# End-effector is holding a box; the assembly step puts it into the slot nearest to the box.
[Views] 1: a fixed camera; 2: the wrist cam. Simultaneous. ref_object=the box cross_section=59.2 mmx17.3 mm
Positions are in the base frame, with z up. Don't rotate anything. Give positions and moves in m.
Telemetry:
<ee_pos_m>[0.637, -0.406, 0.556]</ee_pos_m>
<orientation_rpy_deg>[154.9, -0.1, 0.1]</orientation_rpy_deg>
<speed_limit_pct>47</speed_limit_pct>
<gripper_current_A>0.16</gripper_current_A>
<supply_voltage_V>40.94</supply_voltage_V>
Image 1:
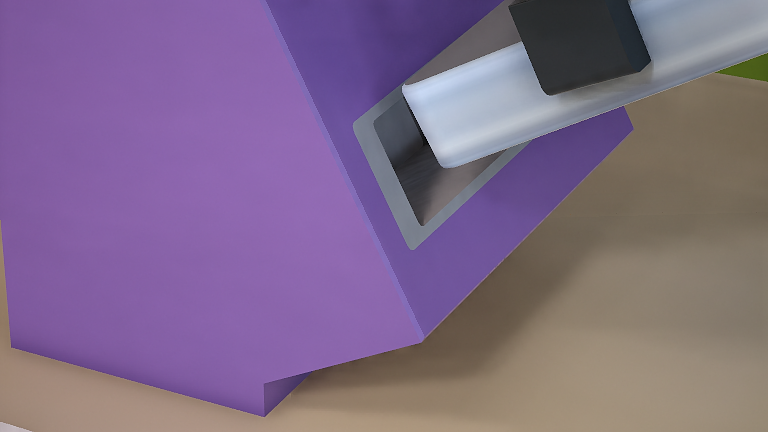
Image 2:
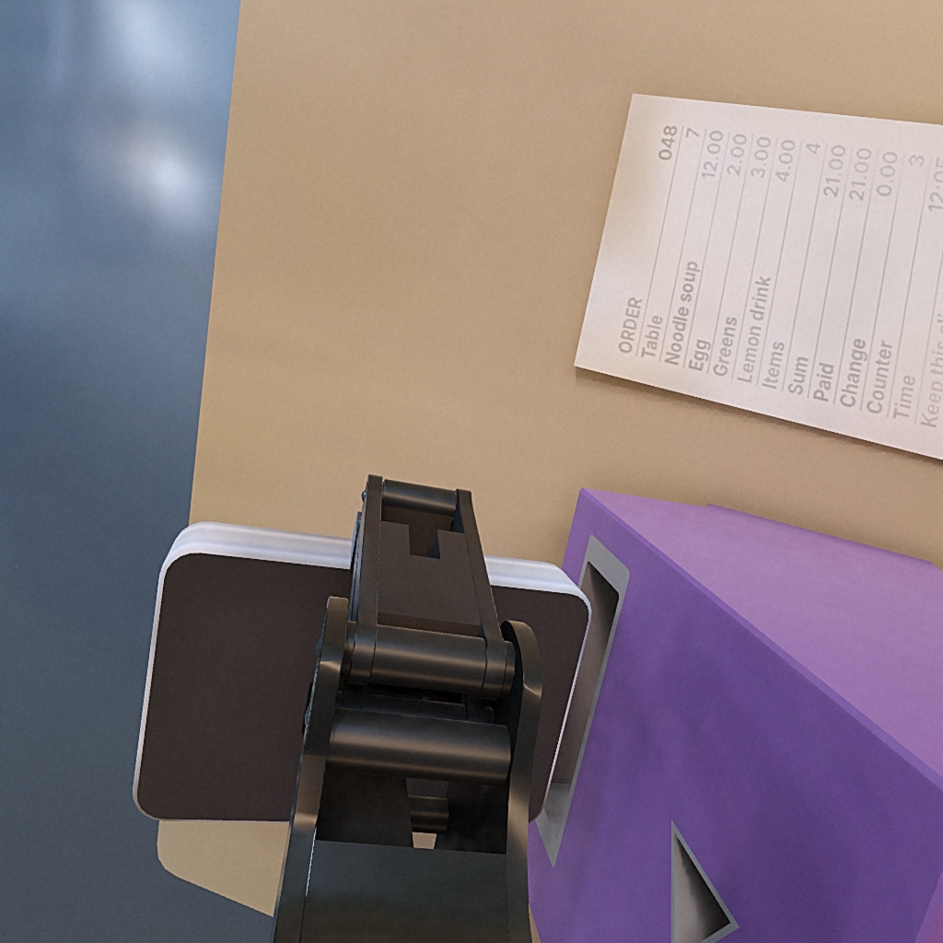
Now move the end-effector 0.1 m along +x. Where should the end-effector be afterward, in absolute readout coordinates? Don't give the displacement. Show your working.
Now at [0.637, -0.406, 0.556]
Move by [0.100, 0.000, 0.000]
x: 0.637 + 0.100 = 0.737
y: -0.406 + 0.000 = -0.406
z: 0.556 + 0.000 = 0.556
Final answer: [0.737, -0.406, 0.556]
